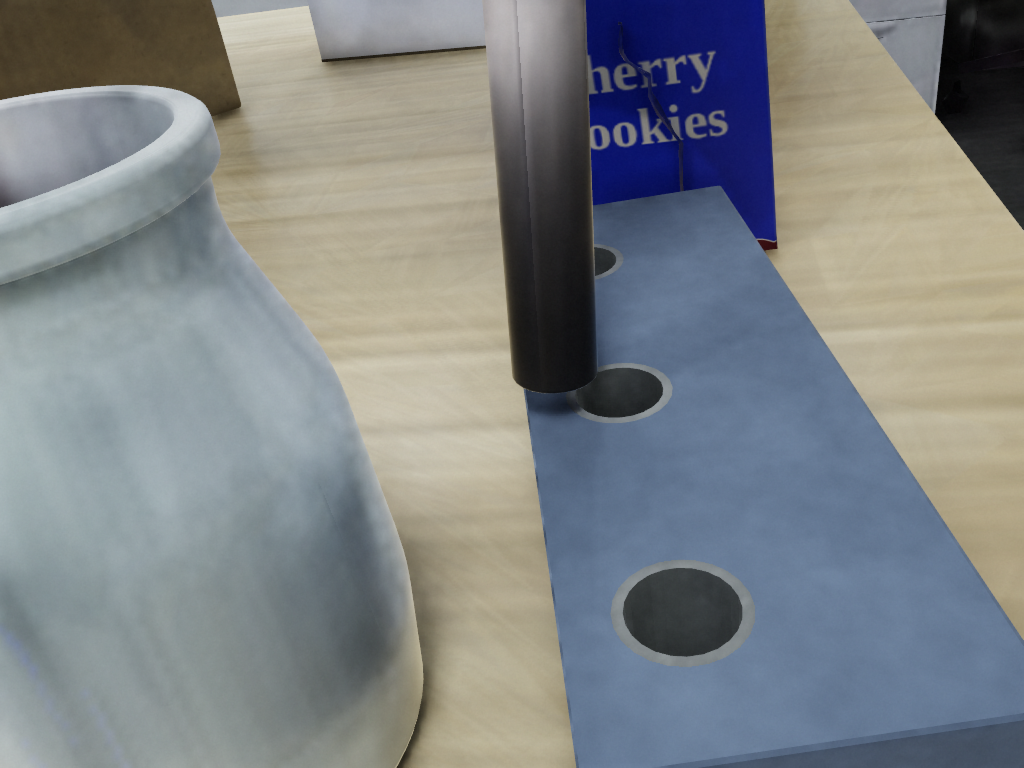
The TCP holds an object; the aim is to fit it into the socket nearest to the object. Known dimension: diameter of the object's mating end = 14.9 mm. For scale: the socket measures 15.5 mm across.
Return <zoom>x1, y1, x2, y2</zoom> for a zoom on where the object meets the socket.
<zoom>270, 110, 730, 570</zoom>
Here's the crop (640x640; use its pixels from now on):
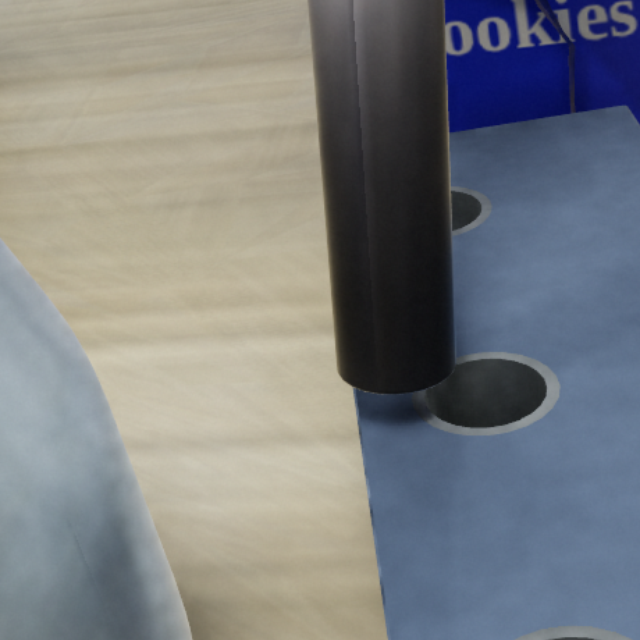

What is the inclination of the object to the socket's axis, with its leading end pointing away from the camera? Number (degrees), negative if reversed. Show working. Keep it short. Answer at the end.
Leading end at (396, 368)
30 mm back along its center line: (383, 136)
If it were straight, that would be at (365, 147)
The difference has a component of 10.8 px farther from the camera
At about 3.53 px/mm, that's 10.8 / 3.53 = 3.1 mm
Its top leans asin(3.1 / 30) = 6° that way, so its leading end points closer to the camera
Answer: -6

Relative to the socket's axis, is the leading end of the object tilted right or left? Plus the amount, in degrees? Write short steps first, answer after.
Leading end at (396, 368)
30 mm back along its center line: (383, 136)
If it were straight, that would be at (365, 147)
The difference has a component of 18.2 px right
At about 8.79 px/mm, that's 18.2 / 8.79 = 2.1 mm
Its top leans asin(2.1 / 30) = 4° that way, so its leading end points left
Answer: 4 degrees left

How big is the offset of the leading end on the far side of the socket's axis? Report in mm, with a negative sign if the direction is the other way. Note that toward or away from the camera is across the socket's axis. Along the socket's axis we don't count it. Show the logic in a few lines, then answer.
Leading end at (396, 368), socket at (485, 392)
Gap along the axis ≈ 6.0 mm
Pushed straight in, it lands at (402, 407)
Its miss has a component of 5.9 px closer to the camera
Scale that way ≈ 4.43 px/mm
Offset = 5.9 / 4.43 = 1.3 mm
Answer: -1.3
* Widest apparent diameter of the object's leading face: 120 px
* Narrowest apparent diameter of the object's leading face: 54 px
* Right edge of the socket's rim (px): (546, 384)
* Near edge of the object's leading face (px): (398, 396)
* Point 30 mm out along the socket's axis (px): (464, 178)
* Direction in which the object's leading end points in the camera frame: [0.07, 0.89, 0.46]
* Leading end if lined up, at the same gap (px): (481, 352)
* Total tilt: 7 degrees
